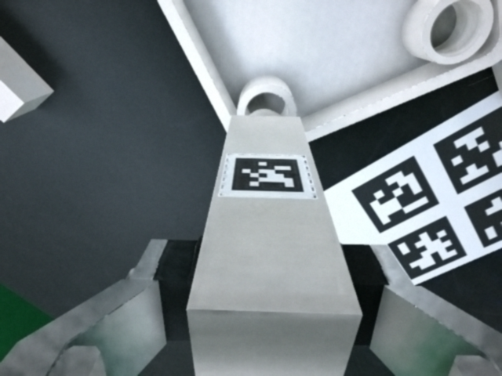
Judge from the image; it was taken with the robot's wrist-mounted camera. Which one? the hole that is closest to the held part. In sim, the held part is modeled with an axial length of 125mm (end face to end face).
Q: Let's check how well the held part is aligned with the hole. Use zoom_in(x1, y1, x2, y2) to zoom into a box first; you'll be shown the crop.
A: zoom_in(160, 70, 340, 250)
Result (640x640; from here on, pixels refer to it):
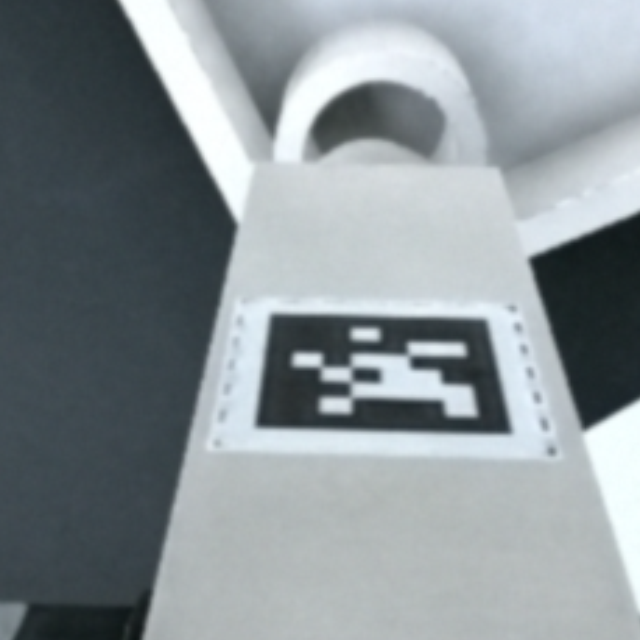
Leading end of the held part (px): (369,203)
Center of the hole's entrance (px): (380,161)
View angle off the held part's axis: 21°
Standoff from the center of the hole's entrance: 10.4 mm
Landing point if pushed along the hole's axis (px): (368,182)

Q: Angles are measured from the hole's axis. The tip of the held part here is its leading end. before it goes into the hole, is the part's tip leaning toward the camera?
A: yes

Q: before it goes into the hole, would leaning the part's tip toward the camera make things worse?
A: yes

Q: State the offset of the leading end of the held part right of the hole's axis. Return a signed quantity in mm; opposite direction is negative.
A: -2.0

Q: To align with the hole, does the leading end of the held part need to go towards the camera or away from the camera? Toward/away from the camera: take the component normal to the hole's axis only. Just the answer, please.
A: Towards
